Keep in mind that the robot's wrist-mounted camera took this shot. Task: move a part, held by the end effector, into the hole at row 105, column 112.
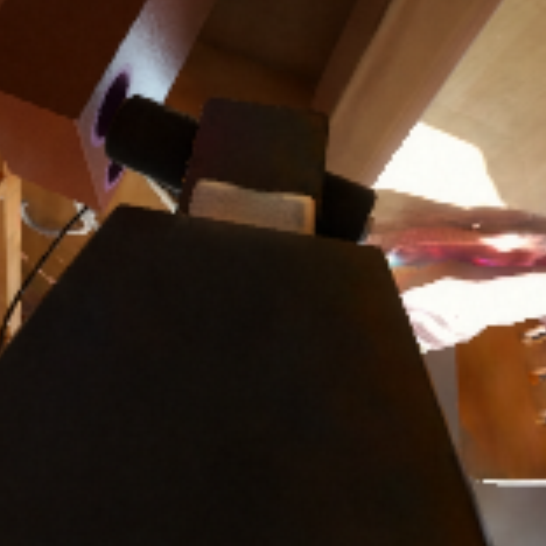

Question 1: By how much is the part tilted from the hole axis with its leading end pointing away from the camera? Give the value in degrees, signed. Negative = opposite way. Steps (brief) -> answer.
If it were straight, the part would be seen about 73° from end-on
It's seen about 68° from end-on
Its rear end leans 73 - 68 = 5° closer to the camera, so its leading end points farther from the camera
=> 5
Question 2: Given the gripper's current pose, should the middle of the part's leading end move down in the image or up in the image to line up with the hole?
up
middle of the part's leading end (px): x=120, y=125
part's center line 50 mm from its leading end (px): x=369, y=224
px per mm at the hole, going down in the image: 4.7
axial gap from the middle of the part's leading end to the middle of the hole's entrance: 5.6 mm
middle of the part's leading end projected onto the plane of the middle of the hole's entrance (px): x=95, y=115
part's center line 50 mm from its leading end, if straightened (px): x=368, y=221
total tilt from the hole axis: 6 deg
